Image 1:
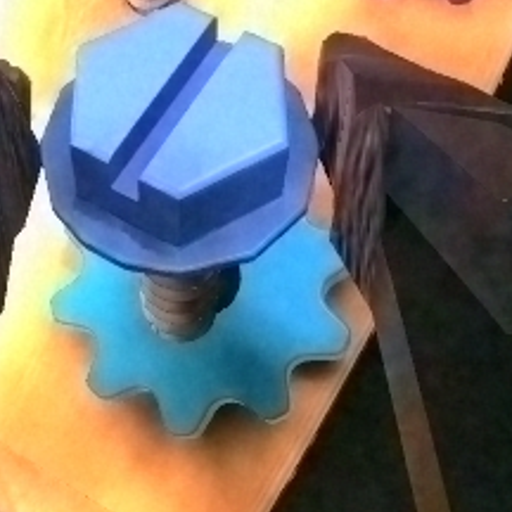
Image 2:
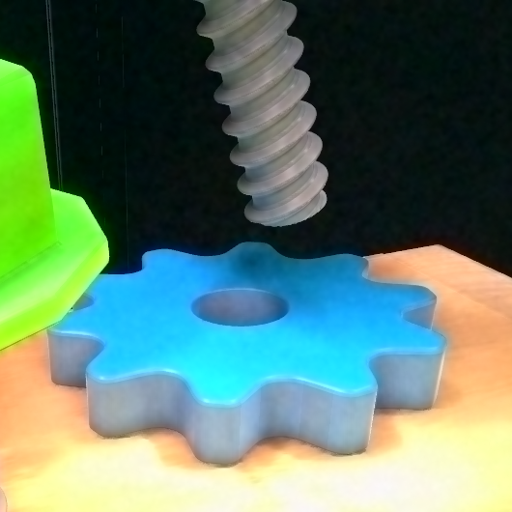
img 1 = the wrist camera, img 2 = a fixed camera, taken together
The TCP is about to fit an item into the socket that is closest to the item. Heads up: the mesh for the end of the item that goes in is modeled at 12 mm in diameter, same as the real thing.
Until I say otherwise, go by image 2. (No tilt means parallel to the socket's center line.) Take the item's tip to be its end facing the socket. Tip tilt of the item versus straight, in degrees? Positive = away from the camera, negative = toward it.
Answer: +9°
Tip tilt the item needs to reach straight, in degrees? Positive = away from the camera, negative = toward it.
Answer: -9°
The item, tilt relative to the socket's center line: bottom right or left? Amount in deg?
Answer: Right, 16°
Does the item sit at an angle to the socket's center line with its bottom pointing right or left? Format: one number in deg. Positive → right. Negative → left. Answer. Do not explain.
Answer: 16
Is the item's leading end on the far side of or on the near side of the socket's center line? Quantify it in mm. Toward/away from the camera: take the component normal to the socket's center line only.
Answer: Far side, 5.7 mm
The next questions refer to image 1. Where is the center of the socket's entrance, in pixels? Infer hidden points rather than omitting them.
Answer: (202, 278)
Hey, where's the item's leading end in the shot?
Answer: (181, 313)
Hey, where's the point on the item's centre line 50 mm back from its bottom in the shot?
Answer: (184, 139)
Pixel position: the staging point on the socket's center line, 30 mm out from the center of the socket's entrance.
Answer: (173, 240)
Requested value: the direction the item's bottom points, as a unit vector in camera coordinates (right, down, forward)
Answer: [0.03, 0.55, 0.83]
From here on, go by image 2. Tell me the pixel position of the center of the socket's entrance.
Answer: (239, 305)
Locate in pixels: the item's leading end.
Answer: (286, 211)
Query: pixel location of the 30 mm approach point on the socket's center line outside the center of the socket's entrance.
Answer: (250, 68)
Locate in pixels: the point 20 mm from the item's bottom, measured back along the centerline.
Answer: (251, 61)
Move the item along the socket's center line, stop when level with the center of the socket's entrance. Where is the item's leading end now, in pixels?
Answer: (280, 290)
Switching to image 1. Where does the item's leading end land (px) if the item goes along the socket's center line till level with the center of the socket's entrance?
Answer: (192, 323)
